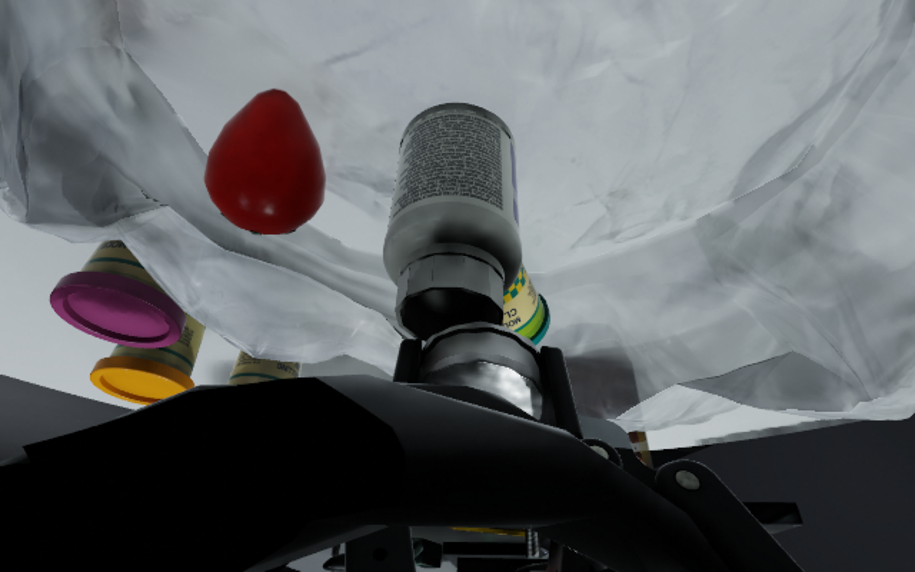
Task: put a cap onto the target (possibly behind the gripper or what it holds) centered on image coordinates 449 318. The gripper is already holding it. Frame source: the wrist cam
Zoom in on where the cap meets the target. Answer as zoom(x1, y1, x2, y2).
zoom(380, 190, 660, 470)
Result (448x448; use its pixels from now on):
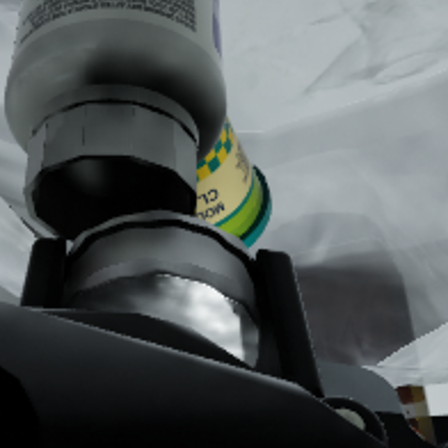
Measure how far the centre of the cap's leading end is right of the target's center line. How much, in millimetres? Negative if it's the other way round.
9.8
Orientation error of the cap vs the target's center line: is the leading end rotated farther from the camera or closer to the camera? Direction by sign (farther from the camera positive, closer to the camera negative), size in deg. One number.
17
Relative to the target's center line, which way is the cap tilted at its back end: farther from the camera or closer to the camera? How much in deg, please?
17° closer
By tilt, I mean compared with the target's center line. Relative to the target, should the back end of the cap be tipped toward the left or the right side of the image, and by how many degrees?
Toward the right side, 2 degrees
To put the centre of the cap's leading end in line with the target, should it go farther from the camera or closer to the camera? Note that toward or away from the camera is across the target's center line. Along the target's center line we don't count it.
Closer
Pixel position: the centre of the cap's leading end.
(158, 286)
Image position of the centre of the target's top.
(110, 205)
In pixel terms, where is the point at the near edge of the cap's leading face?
(163, 209)
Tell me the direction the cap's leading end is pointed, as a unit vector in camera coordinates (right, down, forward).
[0.06, -0.60, 0.80]
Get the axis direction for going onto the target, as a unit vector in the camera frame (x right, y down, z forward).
[0.03, -0.80, 0.59]
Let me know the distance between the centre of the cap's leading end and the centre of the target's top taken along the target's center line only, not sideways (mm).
10.9
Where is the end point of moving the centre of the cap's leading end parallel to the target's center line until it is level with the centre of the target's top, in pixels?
(158, 238)
